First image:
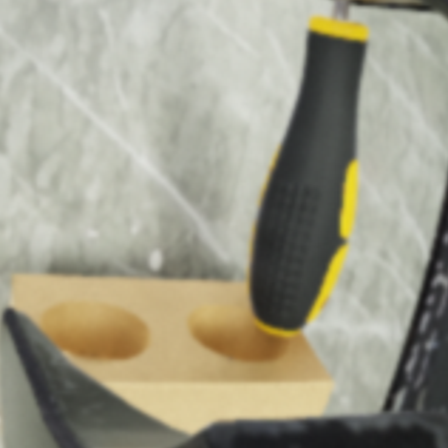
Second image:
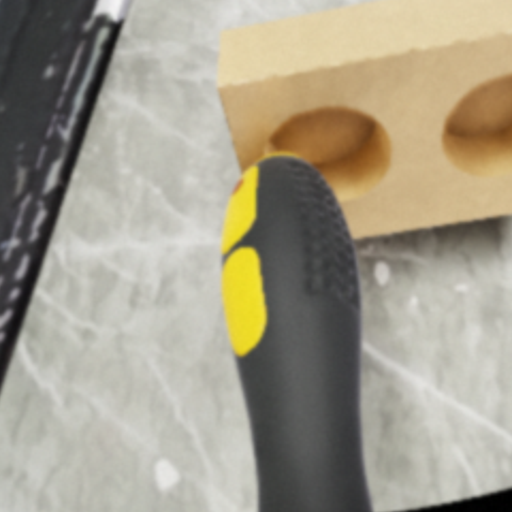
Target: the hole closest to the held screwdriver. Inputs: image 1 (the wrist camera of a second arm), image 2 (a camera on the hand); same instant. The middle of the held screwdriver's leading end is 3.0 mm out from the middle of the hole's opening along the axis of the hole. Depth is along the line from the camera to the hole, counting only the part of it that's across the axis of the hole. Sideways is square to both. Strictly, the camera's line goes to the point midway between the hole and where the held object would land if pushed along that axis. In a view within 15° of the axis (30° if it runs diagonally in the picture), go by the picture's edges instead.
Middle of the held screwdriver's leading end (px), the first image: [277, 324]
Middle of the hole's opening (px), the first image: [238, 331]
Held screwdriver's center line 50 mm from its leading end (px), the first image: [312, 184]
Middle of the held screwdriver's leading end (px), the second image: [279, 174]
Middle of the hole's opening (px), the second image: [328, 158]
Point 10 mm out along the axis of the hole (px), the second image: [332, 180]
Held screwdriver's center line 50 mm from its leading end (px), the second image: [294, 319]
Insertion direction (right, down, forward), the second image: [-0.05, -0.69, 0.72]
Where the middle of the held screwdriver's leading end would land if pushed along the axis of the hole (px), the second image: [278, 168]
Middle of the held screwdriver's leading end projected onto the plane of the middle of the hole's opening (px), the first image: [275, 331]
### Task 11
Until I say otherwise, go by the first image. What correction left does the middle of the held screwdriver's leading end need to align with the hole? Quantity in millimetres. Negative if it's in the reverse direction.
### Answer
12.4
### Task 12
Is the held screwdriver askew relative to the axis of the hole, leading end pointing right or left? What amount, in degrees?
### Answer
Right, 1.2 degrees
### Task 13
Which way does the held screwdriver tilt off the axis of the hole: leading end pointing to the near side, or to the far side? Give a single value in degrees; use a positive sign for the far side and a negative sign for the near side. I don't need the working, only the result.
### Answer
-1.4
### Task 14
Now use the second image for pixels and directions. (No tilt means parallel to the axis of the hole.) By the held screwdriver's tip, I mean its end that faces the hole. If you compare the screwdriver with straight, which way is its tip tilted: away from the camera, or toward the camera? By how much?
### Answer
Toward the camera, 1.8 degrees
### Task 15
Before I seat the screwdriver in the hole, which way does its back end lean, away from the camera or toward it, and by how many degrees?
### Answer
Away from the camera, by 1.8 degrees.
